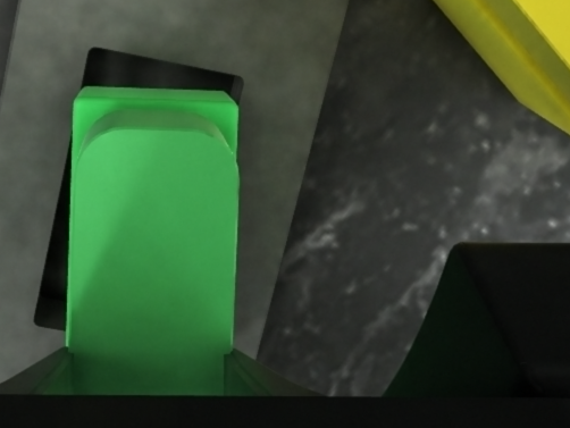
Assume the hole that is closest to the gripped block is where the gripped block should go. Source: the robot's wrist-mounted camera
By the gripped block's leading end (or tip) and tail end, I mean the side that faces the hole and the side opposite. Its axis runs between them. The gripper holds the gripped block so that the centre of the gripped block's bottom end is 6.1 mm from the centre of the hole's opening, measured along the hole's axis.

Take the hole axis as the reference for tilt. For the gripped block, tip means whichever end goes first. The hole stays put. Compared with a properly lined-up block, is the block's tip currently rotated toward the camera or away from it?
The tip is rotated 9° away from the camera.
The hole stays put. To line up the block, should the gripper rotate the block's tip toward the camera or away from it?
Rotate the tip 9° toward the camera.
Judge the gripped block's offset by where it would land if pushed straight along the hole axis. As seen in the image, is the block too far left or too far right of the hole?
Too far right
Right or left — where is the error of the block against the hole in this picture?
Right
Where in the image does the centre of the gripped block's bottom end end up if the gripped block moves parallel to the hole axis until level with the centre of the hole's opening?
(148, 223)
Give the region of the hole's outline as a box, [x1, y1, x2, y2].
[32, 45, 245, 351]
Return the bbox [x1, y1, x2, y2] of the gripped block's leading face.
[71, 85, 228, 382]
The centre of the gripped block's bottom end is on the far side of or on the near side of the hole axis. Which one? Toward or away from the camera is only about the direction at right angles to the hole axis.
Far side
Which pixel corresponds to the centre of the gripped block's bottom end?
(149, 235)
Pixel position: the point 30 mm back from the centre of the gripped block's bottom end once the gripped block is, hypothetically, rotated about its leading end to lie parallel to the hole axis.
(153, 308)
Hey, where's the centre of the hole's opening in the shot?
(136, 204)
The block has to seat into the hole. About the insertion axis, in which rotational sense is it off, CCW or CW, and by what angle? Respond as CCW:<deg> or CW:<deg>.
CCW:10
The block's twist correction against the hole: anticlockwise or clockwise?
The twist correction is clockwise.
